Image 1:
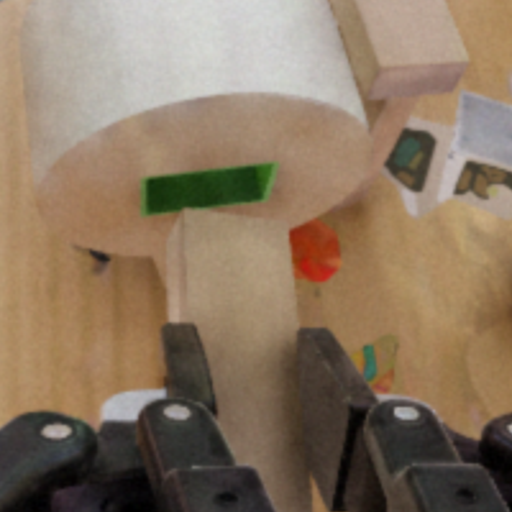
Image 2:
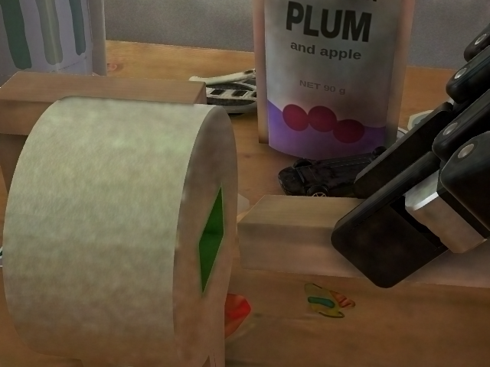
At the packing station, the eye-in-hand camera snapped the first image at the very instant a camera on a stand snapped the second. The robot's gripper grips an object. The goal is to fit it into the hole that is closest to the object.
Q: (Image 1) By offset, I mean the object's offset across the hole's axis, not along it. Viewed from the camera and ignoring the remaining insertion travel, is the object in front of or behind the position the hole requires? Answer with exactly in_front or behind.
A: in_front

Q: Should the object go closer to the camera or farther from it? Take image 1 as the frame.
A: Farther

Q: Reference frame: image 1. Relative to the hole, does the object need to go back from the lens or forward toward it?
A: Back from the lens, 3.0 mm.

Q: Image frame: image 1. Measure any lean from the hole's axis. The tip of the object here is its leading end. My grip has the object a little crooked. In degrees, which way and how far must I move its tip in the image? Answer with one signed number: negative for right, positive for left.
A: 6°

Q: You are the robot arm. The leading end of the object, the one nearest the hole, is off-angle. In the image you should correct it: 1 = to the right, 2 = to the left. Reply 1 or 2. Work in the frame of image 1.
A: 2

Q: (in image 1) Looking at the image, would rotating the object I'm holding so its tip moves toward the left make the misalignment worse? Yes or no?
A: No

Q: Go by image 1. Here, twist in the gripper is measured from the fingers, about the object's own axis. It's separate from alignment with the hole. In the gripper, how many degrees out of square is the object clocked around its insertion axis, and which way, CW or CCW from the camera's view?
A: 10° CW

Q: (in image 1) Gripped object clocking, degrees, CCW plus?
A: -10°

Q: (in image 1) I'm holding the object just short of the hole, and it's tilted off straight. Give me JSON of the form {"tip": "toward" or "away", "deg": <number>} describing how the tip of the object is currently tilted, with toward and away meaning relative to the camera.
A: {"tip": "away", "deg": 10}

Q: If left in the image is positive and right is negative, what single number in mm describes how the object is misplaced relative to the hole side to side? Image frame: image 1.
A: -2.3 mm

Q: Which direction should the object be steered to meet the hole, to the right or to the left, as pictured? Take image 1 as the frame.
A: It should be steered to the left.

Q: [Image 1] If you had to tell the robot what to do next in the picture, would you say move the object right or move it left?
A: I'd say move it left.

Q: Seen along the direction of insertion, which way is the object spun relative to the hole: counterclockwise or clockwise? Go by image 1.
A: It's spun clockwise.
